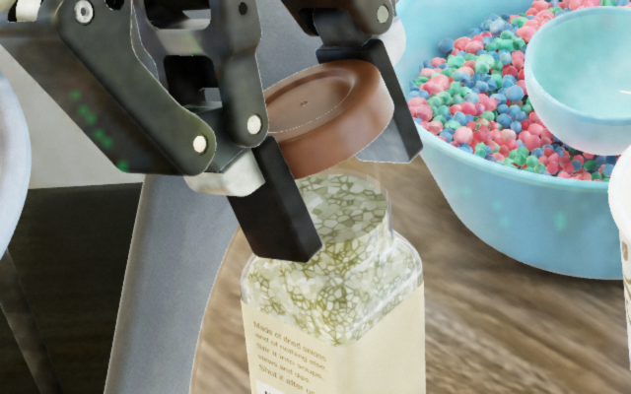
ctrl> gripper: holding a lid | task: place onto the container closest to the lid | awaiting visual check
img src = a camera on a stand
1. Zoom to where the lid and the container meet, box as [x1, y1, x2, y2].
[190, 10, 550, 370]
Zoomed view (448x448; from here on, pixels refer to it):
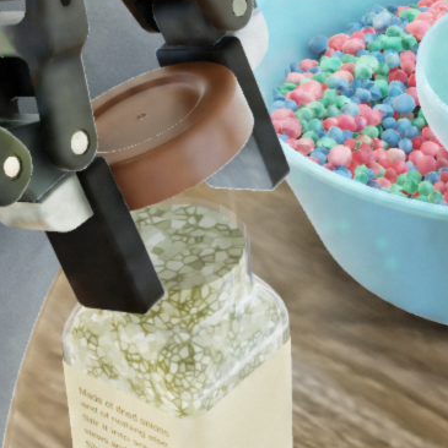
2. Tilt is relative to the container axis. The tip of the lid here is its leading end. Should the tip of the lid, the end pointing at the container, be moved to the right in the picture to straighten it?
No
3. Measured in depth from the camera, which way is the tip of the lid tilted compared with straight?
Toward the camera
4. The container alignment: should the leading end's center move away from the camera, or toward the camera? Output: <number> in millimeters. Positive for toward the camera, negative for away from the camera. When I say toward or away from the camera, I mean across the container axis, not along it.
-7.9
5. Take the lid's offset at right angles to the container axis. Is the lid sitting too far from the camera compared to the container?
No
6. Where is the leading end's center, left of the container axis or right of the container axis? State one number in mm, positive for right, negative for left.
-1.0
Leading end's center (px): (160, 157)
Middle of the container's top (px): (170, 241)
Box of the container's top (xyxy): [92, 195, 250, 289]
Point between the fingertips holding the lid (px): (190, 248)
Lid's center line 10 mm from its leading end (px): (142, 119)
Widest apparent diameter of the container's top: 158 px
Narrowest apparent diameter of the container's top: 93 px
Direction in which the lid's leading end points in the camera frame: [0.40, 0.81, 0.42]
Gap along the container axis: 28.6 mm
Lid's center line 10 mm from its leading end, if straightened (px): (158, 119)
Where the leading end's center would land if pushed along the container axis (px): (167, 262)
